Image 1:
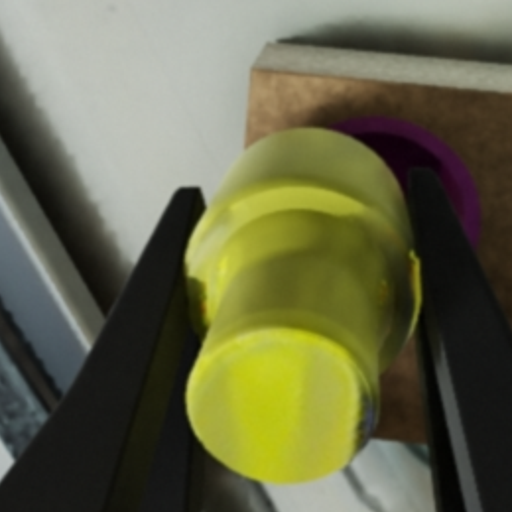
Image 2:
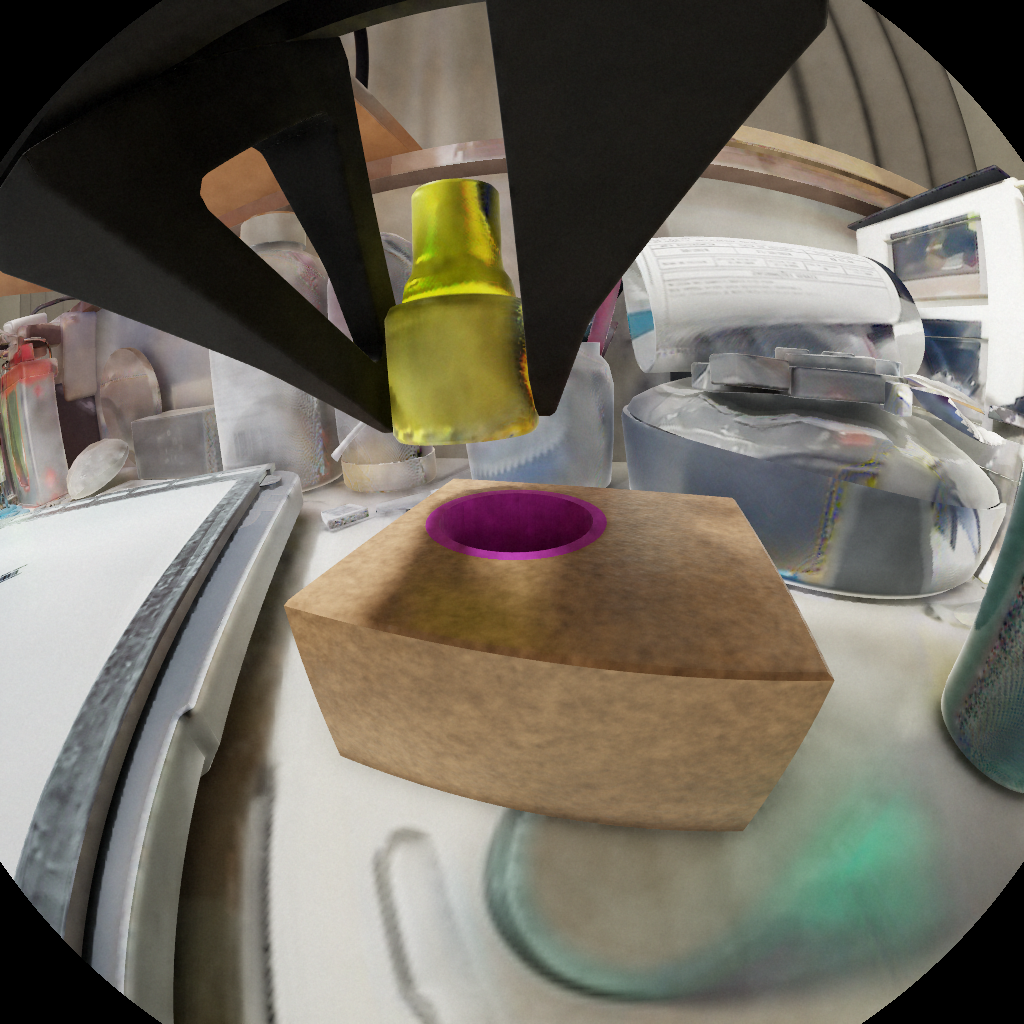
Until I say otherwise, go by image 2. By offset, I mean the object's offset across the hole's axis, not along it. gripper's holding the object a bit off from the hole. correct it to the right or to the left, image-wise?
to the right
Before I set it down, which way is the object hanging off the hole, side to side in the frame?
Left
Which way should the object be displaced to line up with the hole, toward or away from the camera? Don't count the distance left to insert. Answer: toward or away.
toward
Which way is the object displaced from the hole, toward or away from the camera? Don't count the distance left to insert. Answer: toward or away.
away
